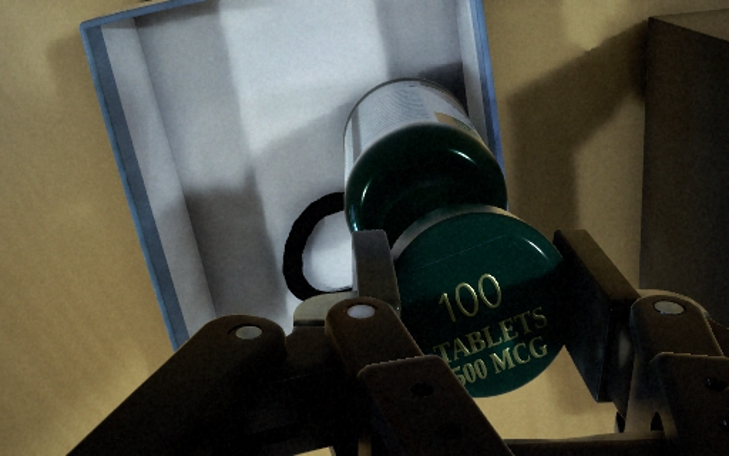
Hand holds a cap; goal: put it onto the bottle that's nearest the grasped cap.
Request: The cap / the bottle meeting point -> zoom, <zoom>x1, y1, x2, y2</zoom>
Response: <zoom>340, 60, 700, 420</zoom>
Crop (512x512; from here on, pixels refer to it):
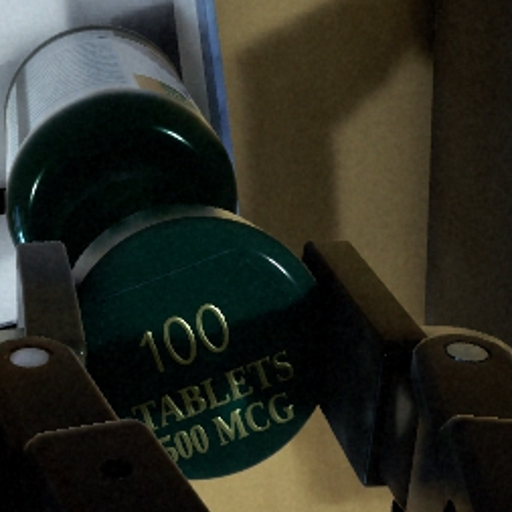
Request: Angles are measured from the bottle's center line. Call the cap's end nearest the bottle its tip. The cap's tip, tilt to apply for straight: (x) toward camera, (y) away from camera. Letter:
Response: x
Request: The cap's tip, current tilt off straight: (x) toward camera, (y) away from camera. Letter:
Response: y
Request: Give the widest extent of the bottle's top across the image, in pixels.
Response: 160
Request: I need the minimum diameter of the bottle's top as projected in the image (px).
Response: 145
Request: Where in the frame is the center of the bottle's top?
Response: (135, 253)
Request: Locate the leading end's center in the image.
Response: (179, 324)
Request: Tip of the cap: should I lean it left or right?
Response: Right.
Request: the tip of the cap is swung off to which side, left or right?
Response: left
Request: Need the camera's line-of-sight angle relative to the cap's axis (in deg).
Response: 17
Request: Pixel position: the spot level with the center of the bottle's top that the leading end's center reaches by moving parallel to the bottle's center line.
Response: (149, 234)
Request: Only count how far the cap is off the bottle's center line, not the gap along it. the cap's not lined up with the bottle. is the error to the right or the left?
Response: to the right
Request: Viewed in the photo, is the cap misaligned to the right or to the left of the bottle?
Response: Right
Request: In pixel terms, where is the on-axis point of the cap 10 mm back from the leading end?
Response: (190, 340)
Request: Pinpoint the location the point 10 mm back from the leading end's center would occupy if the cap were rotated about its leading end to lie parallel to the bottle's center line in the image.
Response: (189, 353)
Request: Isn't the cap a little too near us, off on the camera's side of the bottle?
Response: Yes
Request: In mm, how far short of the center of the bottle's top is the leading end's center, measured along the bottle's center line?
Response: 39.0 mm
